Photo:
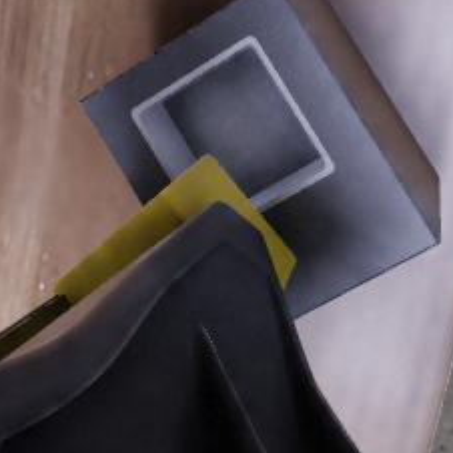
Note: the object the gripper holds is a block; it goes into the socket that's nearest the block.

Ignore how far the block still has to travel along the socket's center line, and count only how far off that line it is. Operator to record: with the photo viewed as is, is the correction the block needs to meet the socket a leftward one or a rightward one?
Rightward
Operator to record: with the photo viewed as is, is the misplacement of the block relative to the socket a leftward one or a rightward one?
Leftward
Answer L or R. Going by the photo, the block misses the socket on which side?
L
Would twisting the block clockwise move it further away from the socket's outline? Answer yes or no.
No
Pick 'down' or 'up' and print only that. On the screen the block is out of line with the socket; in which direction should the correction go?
up
